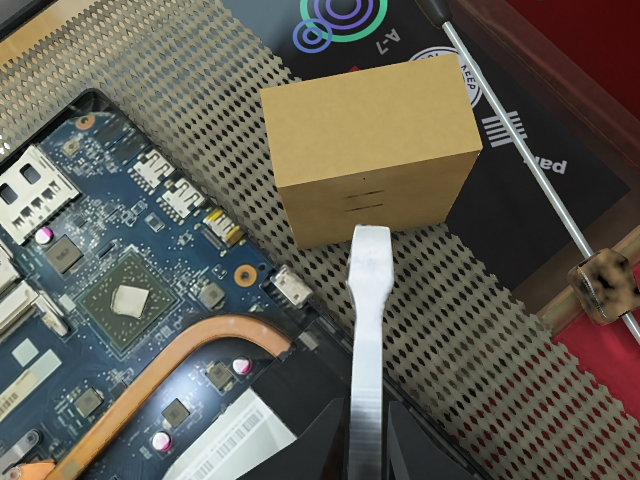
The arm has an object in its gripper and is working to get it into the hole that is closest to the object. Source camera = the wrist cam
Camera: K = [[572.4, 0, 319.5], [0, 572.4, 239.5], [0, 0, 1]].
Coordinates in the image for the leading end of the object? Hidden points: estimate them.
(372, 223)
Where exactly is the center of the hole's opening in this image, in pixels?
(363, 194)
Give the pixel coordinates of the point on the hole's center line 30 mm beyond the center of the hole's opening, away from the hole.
(383, 291)
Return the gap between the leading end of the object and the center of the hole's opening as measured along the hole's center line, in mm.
10.6
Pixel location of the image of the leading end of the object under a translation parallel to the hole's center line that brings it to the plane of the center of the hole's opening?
(364, 190)
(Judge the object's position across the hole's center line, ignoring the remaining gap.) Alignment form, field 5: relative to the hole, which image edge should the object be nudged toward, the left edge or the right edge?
Left edge
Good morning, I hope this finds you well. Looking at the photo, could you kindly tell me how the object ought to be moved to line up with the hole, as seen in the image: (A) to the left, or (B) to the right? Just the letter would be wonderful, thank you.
A
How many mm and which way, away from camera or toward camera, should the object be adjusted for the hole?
3.6 mm away from the camera.
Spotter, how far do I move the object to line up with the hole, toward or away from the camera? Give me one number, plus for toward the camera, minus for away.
-3.6 mm
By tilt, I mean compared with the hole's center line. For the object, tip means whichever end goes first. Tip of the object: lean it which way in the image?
Left
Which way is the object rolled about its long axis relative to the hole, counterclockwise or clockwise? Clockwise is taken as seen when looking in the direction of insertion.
counterclockwise
